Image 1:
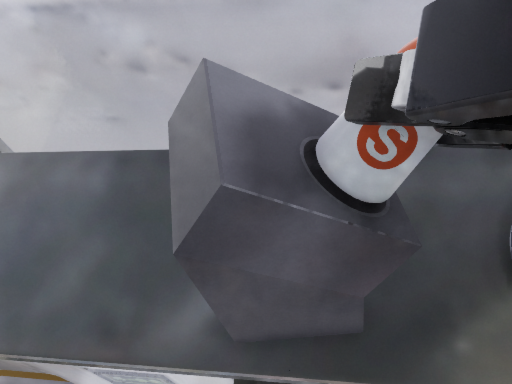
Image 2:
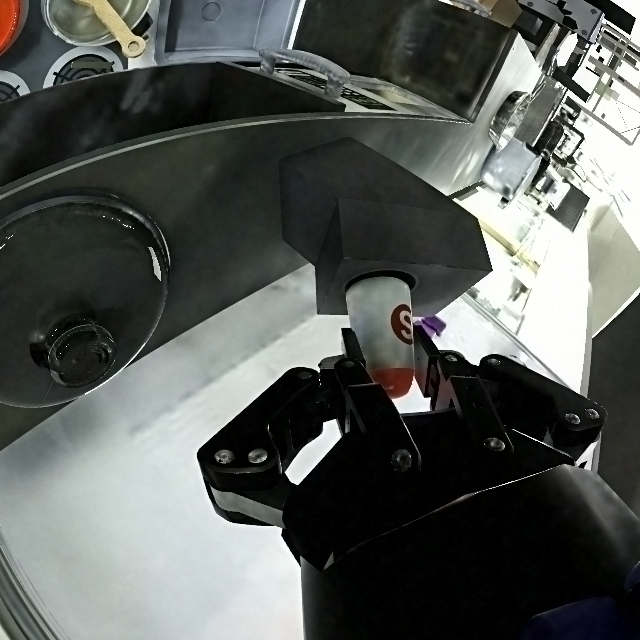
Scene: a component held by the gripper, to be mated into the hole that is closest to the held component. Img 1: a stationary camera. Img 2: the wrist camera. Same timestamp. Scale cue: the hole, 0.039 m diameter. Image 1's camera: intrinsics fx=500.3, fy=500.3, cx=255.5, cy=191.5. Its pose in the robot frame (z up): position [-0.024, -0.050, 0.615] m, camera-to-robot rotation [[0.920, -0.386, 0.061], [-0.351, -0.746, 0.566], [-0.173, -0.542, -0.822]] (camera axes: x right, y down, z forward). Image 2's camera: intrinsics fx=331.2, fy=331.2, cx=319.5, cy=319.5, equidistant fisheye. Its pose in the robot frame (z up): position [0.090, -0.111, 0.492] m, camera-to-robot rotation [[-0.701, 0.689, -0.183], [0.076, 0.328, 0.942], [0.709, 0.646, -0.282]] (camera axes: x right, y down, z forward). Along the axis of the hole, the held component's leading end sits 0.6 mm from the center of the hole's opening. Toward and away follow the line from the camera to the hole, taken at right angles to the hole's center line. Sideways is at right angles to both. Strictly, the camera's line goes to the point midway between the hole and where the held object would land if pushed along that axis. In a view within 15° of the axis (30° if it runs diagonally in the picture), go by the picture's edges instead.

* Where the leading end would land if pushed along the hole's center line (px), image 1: (348, 174)
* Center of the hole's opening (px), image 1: (345, 174)
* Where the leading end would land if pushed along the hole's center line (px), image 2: (377, 287)
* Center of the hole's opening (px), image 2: (380, 287)
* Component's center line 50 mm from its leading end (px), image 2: (386, 380)
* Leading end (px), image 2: (377, 288)
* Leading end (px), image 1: (349, 173)
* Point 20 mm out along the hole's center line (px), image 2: (384, 321)
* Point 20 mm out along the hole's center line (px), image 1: (378, 137)
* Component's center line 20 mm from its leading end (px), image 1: (382, 135)
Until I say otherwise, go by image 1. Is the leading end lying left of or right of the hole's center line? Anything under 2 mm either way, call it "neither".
neither
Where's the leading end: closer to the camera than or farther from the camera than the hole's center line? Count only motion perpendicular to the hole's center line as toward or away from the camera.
Farther
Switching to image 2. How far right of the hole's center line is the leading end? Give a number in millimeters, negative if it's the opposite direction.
-1.8
